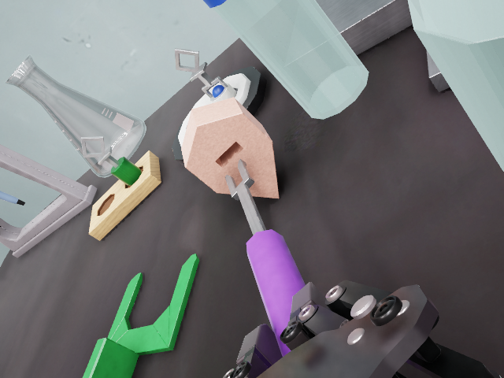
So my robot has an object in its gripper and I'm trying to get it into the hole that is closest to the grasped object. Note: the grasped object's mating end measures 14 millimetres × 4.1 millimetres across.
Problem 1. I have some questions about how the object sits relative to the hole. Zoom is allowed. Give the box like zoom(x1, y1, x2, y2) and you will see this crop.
zoom(170, 130, 290, 250)
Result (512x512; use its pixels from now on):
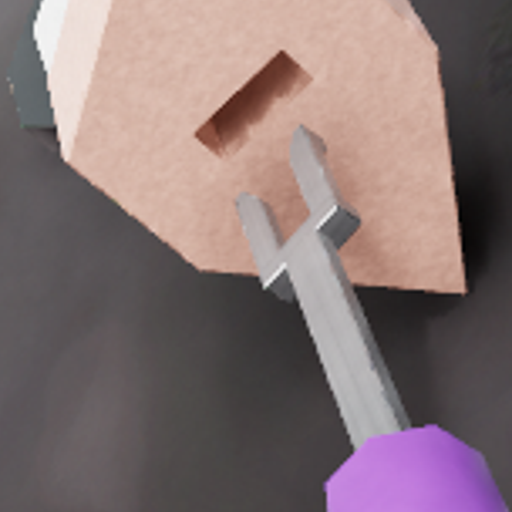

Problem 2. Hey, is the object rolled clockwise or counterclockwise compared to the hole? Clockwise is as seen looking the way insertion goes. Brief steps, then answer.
Across its leading end, its midline runs from (244, 208) to (312, 130)
Matched to the hole, that would run from (239, 205) to (316, 133)
So it's rolled about 7° counterclockwise
Final answer: counterclockwise

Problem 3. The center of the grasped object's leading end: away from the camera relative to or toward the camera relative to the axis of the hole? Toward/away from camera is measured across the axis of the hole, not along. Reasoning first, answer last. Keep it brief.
Leading end at (277, 169), hole at (253, 106)
Gap along the axis ≈ 2.9 mm
Pushed straight in, it lands at (273, 159)
Its miss has a component of 56.4 px away from the camera
Scale that way ≈ 6.74 px/mm
Offset = 56.4 / 6.74 = 8.4 mm
Final answer: away

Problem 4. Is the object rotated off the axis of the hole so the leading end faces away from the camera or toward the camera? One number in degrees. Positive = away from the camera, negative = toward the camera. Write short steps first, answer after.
If it were straight, the object would be seen about 30° from end-on
It's seen about 30° from end-on
Its rear end leans 30 - 30 = 0°
Final answer: 0

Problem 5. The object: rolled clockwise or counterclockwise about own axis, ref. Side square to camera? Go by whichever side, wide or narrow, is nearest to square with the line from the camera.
counterclockwise
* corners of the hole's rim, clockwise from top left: (191, 134), (281, 48), (314, 79), (225, 163)
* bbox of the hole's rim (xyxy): [191, 48, 314, 163]
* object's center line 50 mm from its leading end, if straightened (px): (363, 382)
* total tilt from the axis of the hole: 1 degree
